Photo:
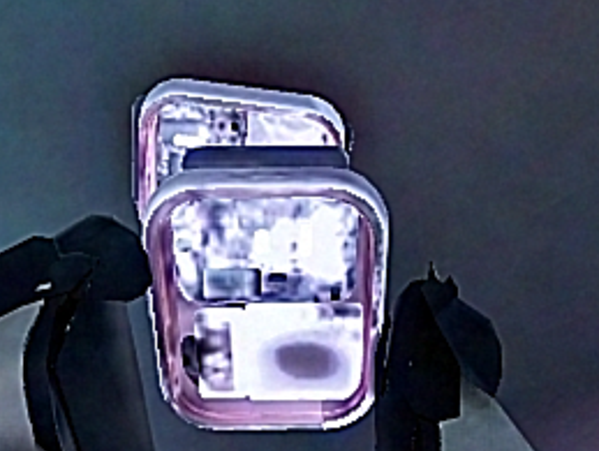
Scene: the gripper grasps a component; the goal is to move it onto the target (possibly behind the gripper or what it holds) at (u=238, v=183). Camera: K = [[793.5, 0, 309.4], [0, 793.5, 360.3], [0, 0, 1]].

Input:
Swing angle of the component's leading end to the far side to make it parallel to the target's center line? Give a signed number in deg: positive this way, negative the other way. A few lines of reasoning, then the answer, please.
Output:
If it were straight, the component would be seen about 32° from end-on
It's seen about 27° from end-on
Its rear end leans 32 - 27 = 5° to the near side, so its leading end points to the far side
Answer: -5
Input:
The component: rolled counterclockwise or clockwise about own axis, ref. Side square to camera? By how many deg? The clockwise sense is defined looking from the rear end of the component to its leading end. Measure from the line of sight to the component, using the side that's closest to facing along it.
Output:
Counterclockwise, 5 deg
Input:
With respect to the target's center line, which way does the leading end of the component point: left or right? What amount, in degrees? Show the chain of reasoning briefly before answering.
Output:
Leading end at (269, 284)
10 mm back along its center line: (268, 312)
If it were straight, that would be at (268, 317)
The difference has a component of 0.8 px left
At about 6.12 px/mm, that's 0.8 / 6.12 = 0.1 mm
Its rear end leans asin(0.1 / 10) = 1° that way, so its leading end points right
Answer: Right, 1 deg
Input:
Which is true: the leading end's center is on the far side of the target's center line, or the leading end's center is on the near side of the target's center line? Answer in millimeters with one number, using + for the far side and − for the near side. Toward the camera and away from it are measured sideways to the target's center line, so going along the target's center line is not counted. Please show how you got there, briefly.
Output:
Leading end at (269, 284), target at (238, 183)
Gap along the axis ≈ 48.1 mm
Pushed straight on, it lands at (274, 168)
Its miss has a component of 18.3 px to the near side
Scale that way ≈ 4.18 px/mm
Offset = 18.3 / 4.18 = 4.4 mm
Answer: -4.4
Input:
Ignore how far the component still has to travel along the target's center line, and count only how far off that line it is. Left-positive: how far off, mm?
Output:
-7.6 mm
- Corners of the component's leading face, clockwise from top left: (158, 144), (371, 142), (361, 399), (185, 401)
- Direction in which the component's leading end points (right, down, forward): [-0.02, -0.54, 0.84]
